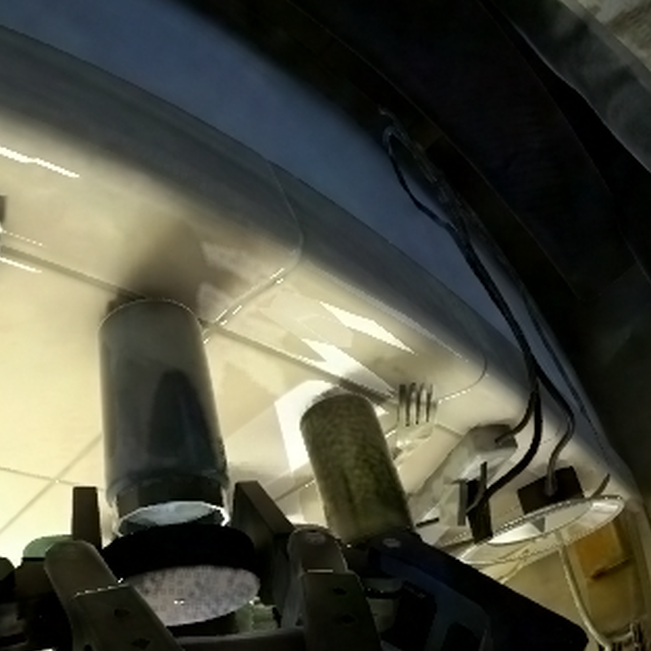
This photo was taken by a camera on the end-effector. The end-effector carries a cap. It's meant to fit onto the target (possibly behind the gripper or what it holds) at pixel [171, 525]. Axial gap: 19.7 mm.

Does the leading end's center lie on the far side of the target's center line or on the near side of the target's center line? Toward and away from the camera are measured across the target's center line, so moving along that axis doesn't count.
near side
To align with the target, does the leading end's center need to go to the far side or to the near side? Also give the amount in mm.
far side, 24 mm
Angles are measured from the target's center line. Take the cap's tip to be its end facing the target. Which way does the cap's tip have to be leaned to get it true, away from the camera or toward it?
Toward
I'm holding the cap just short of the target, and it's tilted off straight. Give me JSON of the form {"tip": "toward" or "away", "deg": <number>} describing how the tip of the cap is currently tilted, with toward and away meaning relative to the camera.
{"tip": "away", "deg": 6}
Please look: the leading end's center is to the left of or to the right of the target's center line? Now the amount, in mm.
0 mm
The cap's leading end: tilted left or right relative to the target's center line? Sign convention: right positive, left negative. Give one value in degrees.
0
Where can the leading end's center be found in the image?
(174,559)
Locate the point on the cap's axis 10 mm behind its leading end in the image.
(178,593)
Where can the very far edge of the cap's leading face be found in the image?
(177,588)
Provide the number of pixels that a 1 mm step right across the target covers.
3.0
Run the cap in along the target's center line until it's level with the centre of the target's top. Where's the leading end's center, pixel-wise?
(167,495)
